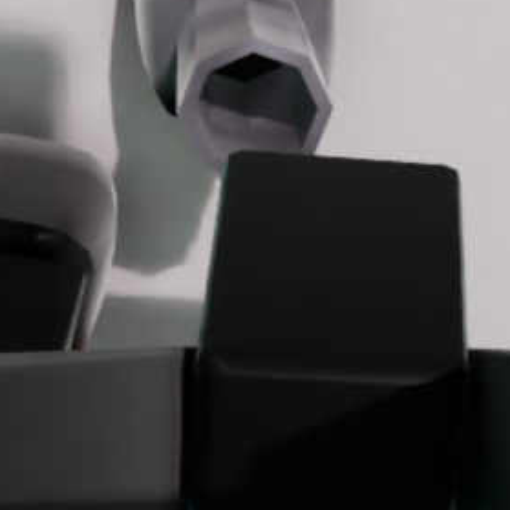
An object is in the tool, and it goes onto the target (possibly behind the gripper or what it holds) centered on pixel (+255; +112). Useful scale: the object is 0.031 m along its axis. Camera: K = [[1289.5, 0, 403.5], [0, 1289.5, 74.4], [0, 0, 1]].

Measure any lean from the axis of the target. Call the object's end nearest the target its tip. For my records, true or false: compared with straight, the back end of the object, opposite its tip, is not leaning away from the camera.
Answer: True
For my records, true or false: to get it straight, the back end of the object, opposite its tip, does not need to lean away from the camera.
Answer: False
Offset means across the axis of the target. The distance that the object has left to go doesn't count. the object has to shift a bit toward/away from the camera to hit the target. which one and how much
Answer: toward, 7 mm
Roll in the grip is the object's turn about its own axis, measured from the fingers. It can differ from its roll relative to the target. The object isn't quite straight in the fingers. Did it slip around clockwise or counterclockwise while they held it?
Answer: It slipped around clockwise, 3 degrees.
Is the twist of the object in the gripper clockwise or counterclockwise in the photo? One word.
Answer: clockwise
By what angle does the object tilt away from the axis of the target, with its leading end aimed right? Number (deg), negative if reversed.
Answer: 7
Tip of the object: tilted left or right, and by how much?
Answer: Right by 7°
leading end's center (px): [335, 266]
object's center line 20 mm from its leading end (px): [329, 389]
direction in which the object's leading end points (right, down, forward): [-0.03, -0.28, 0.96]
